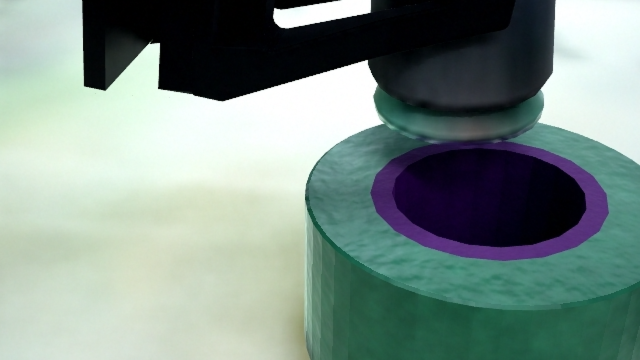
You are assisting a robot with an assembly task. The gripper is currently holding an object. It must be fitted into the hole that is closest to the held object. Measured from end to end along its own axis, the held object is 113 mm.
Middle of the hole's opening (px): (488, 193)
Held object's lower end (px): (457, 107)
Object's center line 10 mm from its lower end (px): (460, 76)
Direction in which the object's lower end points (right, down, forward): [0.01, 0.86, 0.51]
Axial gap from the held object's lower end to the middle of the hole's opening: 14.5 mm
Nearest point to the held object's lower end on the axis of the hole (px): (494, 147)
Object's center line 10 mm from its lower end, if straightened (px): (460, 76)
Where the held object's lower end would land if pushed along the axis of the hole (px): (453, 150)
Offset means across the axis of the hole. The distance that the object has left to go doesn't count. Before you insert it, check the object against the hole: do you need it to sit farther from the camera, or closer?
Closer
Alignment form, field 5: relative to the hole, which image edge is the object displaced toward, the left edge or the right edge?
Left edge
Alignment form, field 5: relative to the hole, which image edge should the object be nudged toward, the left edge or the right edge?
Right edge
